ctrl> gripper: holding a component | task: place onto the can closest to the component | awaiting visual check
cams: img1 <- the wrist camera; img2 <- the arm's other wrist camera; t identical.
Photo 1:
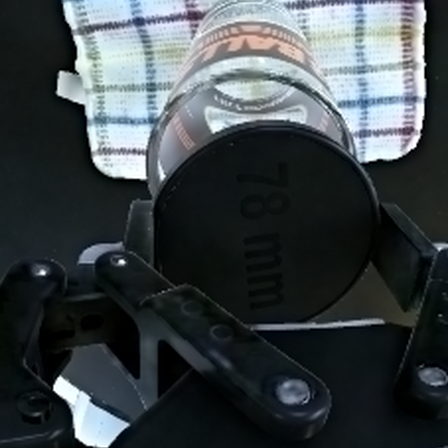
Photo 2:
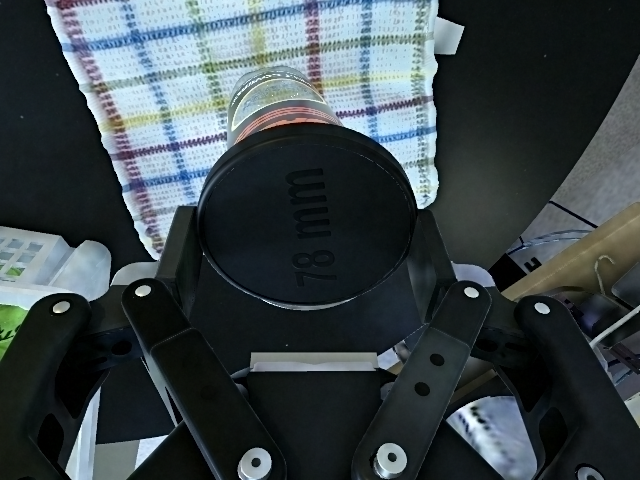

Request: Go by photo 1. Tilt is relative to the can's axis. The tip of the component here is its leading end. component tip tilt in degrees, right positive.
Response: -9

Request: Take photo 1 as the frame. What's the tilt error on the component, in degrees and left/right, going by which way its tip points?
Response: 9° left

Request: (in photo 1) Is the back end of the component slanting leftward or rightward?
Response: It slants rightward.

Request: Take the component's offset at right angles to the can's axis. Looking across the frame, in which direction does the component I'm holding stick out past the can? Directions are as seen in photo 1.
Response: To the right.

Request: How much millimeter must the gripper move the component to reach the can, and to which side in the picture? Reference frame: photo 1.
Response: 4.0 mm to the left

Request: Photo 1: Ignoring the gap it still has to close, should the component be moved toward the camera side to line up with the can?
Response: Yes

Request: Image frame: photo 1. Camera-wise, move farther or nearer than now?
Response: Nearer

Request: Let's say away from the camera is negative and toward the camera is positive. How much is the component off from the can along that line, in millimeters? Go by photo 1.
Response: -16.7 mm

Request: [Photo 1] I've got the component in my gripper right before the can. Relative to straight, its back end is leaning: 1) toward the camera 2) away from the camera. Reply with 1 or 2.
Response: 1
